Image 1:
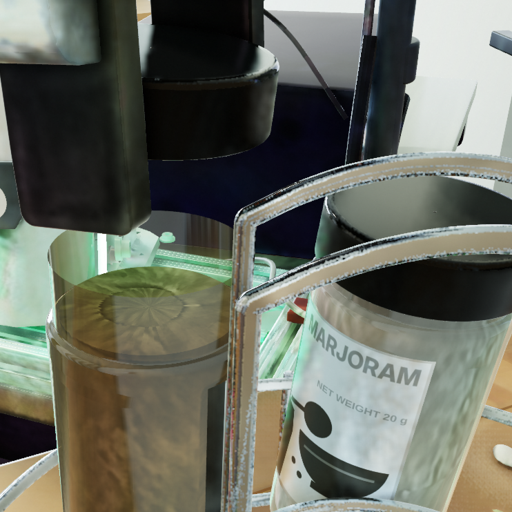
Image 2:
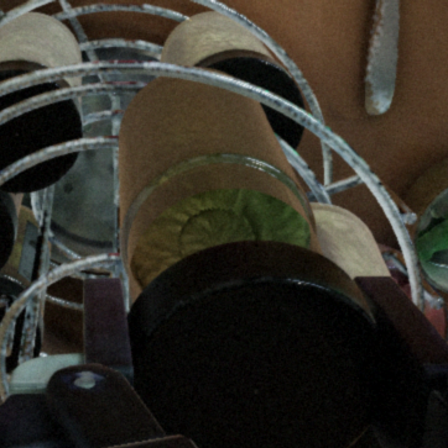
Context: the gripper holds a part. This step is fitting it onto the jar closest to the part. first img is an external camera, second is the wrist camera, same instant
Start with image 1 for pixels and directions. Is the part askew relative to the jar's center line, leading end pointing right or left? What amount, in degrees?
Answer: 5° left
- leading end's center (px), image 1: (147, 118)
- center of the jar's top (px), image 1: (149, 306)
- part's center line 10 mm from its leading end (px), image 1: (151, 62)
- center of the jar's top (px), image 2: (219, 250)
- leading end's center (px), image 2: (243, 346)
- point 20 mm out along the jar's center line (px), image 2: (230, 294)
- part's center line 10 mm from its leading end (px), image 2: (253, 382)
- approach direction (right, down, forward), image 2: [0.03, -0.45, 0.89]
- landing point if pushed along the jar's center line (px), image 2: (219, 251)
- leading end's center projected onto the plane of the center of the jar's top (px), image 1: (151, 306)
